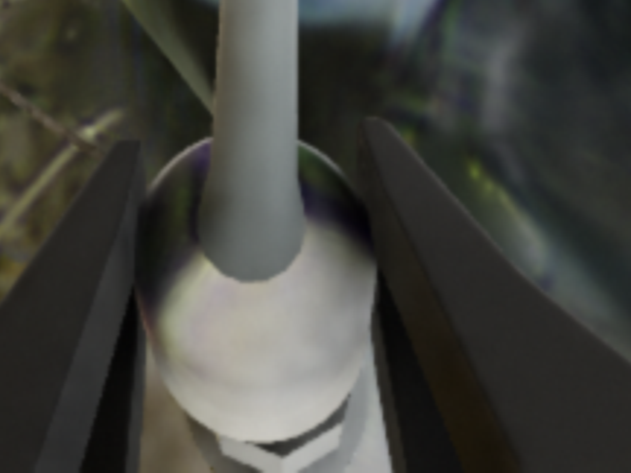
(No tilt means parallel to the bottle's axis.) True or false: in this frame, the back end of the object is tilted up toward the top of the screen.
True
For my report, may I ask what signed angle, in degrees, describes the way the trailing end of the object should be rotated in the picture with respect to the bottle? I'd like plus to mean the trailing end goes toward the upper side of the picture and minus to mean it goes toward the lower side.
-3.5°
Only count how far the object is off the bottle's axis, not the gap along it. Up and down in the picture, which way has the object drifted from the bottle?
Up
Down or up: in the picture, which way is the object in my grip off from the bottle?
up
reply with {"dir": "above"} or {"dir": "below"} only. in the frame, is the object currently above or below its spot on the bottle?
{"dir": "above"}
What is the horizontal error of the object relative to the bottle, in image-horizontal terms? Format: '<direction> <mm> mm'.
left 1.8 mm
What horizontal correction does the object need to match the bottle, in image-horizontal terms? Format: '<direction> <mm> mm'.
right 1.8 mm
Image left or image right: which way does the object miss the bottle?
Image left
